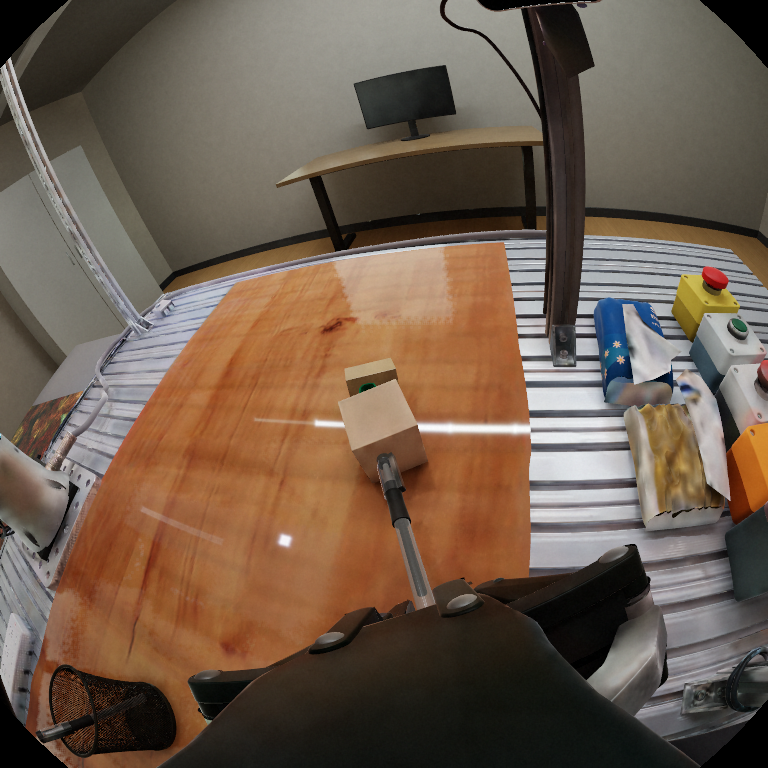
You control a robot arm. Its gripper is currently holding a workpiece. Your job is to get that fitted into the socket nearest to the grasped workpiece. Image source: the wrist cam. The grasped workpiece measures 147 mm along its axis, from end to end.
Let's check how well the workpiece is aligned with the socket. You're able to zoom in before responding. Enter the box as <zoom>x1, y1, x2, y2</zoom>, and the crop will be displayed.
<zoom>290, 360, 460, 530</zoom>
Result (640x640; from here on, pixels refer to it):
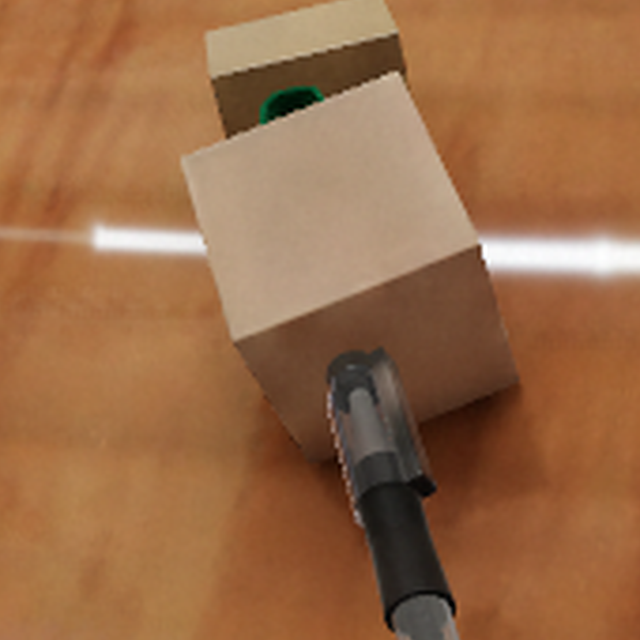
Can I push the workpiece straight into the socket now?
Yes. It's lined up and straight, so slide it straight in.
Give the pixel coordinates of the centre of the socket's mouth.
(293, 112)
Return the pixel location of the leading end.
(357, 368)
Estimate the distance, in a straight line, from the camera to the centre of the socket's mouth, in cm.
36.0 cm
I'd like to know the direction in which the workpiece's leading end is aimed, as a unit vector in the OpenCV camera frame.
[-0.16, -0.41, 0.90]
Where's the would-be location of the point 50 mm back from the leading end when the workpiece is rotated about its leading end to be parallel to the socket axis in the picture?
(401, 541)
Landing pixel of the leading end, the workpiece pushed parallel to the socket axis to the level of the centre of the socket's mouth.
(294, 112)
